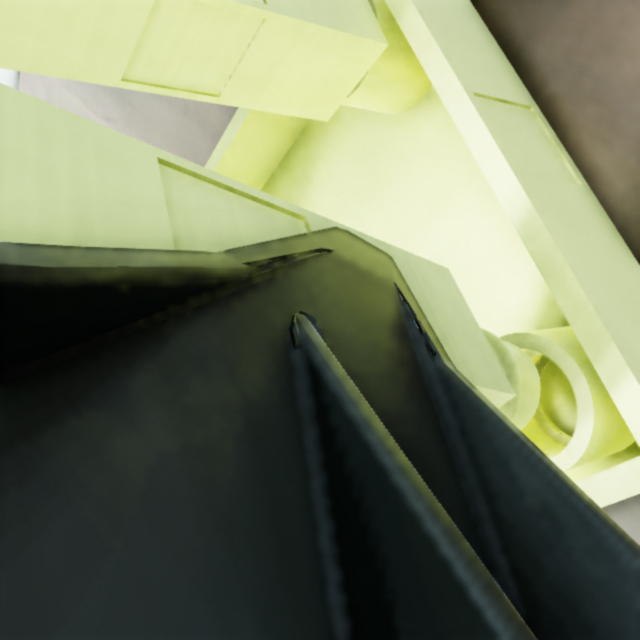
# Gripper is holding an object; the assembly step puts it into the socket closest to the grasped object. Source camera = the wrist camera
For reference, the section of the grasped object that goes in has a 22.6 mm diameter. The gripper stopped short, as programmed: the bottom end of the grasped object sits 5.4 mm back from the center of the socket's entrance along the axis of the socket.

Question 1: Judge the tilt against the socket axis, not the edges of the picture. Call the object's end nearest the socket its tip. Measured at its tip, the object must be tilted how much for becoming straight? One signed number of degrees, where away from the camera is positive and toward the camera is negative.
-6°
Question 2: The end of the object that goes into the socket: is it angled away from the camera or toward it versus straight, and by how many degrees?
Away from the camera, 6°
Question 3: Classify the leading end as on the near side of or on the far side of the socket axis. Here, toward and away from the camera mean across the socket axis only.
far side
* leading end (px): (500, 391)
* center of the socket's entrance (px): (524, 404)
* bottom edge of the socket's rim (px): (540, 461)
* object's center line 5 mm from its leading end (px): (486, 387)
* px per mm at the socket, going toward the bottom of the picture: 4.6
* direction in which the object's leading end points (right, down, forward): [0.76, 0.21, 0.62]
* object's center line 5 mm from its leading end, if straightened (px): (485, 394)
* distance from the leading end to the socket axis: 4 mm
